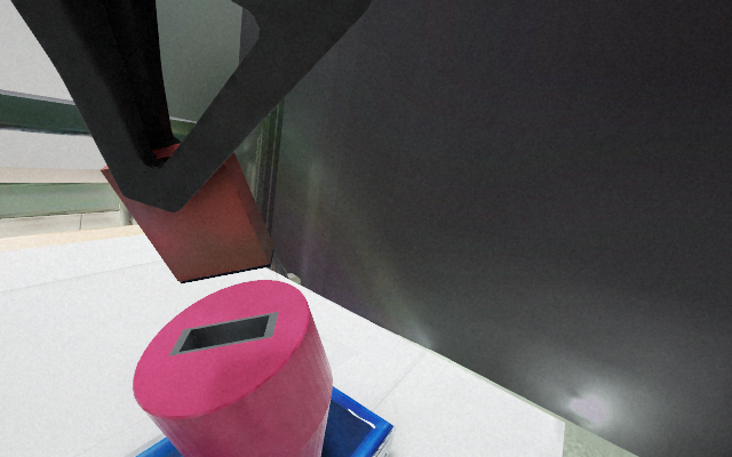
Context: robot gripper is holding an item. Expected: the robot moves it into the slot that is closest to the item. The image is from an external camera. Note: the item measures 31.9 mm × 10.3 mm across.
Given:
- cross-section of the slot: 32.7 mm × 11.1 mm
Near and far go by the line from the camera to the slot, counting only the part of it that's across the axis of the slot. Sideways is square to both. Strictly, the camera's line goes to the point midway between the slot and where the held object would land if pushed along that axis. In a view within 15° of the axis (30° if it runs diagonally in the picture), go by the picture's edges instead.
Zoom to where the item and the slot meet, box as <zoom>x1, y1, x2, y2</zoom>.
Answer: <zoom>110, 100, 450, 440</zoom>
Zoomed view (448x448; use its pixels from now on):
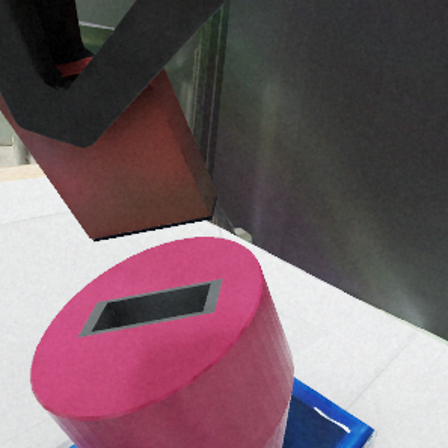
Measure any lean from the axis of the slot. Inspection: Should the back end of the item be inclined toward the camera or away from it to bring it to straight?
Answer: The back end should be inclined 5.1° away from the camera.
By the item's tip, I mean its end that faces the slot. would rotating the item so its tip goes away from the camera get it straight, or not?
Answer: no
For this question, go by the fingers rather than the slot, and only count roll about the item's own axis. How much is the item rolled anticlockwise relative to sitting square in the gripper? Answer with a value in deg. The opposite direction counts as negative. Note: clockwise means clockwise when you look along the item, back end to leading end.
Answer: +1.1
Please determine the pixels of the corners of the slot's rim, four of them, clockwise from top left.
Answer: (107, 302), (210, 283), (203, 311), (91, 332)
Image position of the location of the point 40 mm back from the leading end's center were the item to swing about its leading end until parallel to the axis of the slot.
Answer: (88, 73)
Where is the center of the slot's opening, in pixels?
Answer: (153, 306)
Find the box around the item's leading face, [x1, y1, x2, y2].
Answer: [92, 195, 218, 243]
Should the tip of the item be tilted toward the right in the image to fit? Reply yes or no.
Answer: no
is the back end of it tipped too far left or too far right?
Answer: left
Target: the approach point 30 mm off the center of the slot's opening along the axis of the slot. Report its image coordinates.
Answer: (108, 225)
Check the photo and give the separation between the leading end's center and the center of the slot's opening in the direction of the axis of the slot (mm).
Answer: 27.8 mm
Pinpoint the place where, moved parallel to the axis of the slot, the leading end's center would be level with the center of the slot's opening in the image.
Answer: (193, 293)
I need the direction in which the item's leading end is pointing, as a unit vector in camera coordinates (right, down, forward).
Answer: [0.17, 0.81, 0.57]
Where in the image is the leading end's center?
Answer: (157, 218)
